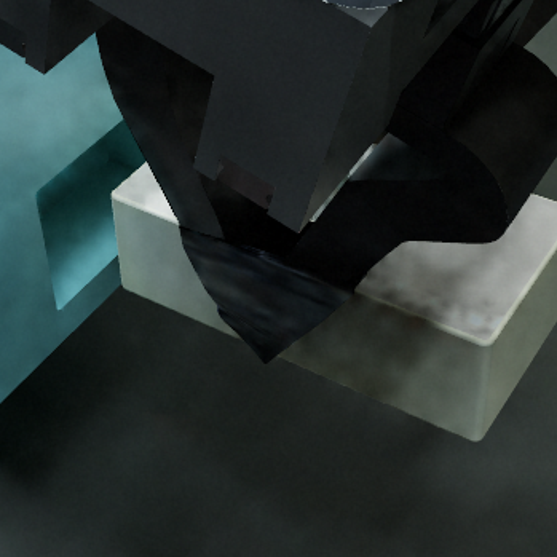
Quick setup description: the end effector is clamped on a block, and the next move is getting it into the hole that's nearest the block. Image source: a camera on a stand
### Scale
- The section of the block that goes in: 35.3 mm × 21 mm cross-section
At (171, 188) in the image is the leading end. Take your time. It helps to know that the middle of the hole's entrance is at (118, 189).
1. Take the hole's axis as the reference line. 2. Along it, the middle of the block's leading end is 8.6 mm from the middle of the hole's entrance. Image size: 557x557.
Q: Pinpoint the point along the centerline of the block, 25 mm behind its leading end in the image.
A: (289, 233)

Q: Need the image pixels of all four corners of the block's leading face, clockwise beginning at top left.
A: (105, 192), (222, 94), (227, 184), (117, 287)

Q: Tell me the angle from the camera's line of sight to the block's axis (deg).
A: 60

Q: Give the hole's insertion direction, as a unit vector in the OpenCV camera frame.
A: [-0.85, -0.27, 0.46]

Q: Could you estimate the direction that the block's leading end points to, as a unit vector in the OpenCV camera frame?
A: [-0.84, -0.29, 0.46]

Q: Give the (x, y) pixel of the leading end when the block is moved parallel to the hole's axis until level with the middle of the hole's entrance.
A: (133, 174)

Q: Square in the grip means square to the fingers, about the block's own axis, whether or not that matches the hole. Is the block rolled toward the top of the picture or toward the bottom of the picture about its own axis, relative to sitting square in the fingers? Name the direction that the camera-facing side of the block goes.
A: up

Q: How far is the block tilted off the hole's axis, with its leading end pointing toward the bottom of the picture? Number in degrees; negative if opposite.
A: -1

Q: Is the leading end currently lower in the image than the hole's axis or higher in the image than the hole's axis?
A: higher

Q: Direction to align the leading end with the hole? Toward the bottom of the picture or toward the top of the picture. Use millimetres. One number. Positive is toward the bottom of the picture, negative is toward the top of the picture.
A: 3.5

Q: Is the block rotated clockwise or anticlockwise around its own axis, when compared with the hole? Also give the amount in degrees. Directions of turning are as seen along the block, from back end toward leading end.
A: 1° clockwise

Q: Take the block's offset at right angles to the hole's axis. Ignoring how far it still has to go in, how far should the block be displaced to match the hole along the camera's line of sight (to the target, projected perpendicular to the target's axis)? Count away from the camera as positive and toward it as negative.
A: -2.9 mm

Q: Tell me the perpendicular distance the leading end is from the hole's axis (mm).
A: 4.5
